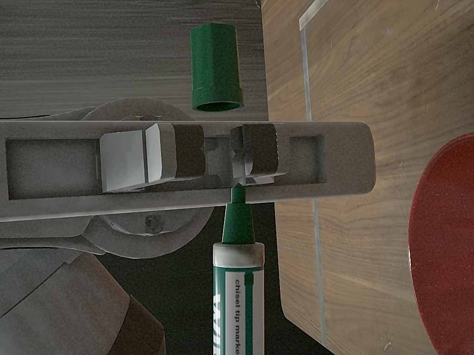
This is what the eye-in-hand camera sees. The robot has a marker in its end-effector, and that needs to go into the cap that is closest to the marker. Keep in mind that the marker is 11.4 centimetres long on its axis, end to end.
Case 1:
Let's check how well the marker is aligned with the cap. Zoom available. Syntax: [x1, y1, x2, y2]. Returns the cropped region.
[130, 60, 350, 280]
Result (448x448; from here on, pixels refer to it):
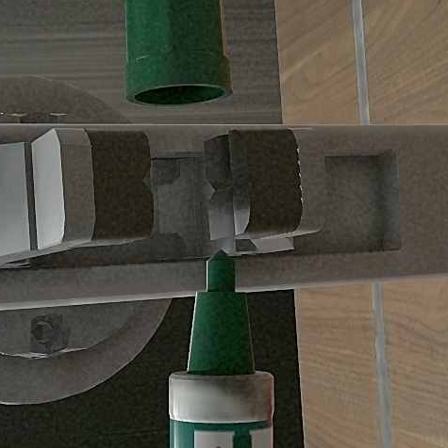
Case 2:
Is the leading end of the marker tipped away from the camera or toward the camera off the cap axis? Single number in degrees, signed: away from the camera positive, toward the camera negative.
-0.4
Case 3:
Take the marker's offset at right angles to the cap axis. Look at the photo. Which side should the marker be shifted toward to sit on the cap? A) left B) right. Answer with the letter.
A
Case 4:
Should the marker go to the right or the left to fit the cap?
It should go to the left.
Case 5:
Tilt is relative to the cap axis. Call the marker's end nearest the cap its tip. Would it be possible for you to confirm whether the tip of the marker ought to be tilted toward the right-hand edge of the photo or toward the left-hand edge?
It ought to be tilted toward the left-hand edge.
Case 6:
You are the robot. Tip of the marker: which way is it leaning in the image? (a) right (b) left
a
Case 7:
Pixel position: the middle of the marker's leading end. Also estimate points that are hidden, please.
(221, 248)
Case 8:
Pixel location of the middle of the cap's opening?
(179, 95)
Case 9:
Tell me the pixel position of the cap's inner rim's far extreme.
(180, 104)
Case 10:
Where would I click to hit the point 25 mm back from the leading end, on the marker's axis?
(221, 404)
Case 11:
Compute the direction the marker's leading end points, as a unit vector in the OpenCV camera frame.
[0.00, -1.00, 0.06]
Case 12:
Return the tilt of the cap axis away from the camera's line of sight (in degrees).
78.4°
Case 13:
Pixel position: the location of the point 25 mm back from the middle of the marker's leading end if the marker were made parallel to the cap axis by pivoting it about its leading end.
(231, 404)
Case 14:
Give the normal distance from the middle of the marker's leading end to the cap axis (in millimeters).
5.5 mm
